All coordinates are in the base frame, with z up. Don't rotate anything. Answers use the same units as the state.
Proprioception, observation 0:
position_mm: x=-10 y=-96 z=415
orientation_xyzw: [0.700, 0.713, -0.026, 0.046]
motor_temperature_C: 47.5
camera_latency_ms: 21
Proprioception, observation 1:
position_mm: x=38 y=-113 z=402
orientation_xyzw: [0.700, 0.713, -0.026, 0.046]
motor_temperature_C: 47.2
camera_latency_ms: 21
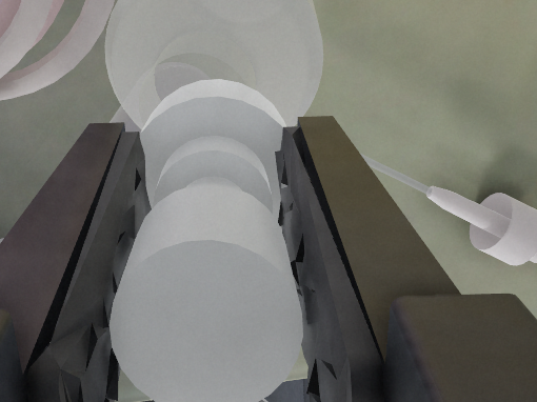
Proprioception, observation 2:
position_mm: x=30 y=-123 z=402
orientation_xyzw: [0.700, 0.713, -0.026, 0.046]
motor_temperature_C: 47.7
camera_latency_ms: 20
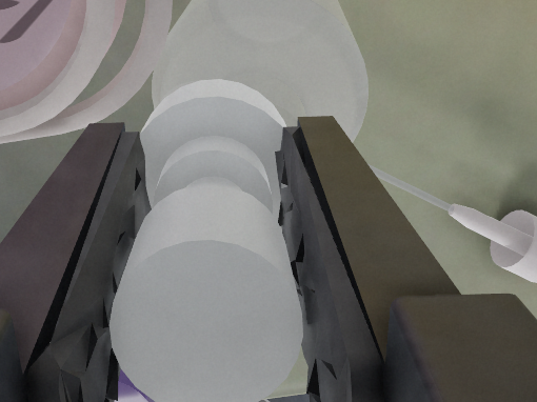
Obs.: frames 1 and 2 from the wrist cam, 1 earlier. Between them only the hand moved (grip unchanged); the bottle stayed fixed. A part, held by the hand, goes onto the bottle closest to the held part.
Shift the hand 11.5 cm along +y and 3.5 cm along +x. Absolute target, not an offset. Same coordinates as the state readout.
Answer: x=65 y=-8 z=402
